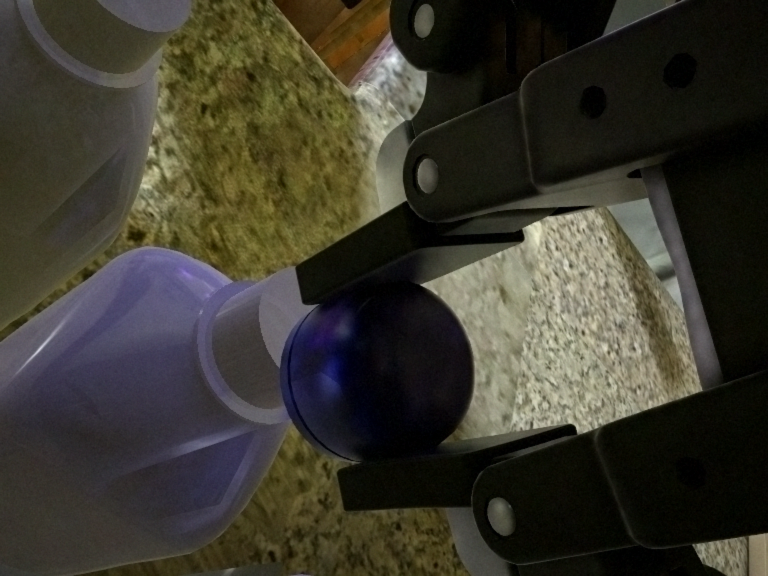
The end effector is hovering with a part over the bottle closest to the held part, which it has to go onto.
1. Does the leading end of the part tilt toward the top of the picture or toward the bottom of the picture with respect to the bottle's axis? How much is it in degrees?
up, 1°

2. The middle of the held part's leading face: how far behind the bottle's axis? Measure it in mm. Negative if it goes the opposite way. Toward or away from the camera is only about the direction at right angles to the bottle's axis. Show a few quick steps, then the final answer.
Leading end at [354, 378], bottle at [312, 327]
Gap along the axis ≈ 9.0 mm
Pushed straight on, it lands at [323, 389]
Its miss has a component of 13.3 px toward the viewer
Scale that way ≈ 3.72 px/mm
Offset = 13.3 / 3.72 = 3.6 mm
=> -3.6

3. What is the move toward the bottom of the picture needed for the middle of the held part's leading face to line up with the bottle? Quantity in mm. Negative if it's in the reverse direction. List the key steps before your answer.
Leading end at [354, 378], bottle at [312, 327]
Gap along the axis ≈ 9.0 mm
Pushed straight on, it lands at [323, 389]
Its miss has a component of 62.2 px toward the bottom of the picture
Scale that way ≈ 5.09 px/mm
Offset = 62.2 / 5.09 = 12.2 mm
=> -12.2

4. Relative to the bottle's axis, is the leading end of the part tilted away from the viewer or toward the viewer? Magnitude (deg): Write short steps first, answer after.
Leading end at [354, 378]
10 mm back along its center line: [383, 370]
If it were straight, that would be at [392, 365]
The difference has a component of 9.0 px toward the viewer
At about 3.78 px/mm, that's 9.0 / 3.78 = 2.4 mm
Its rear end leans asin(2.4 / 10) = 14° that way, so its leading end points away from the viewer
=> away, 14°

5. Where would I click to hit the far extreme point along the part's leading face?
[415, 352]

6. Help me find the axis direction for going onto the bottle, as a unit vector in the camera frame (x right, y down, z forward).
[-0.70, 0.32, 0.64]

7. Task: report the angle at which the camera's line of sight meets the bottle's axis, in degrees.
44°

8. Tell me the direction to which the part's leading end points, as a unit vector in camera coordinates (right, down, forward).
[-0.54, 0.25, 0.80]

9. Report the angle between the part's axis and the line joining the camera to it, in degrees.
32°

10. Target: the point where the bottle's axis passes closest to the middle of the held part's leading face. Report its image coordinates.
[343, 313]
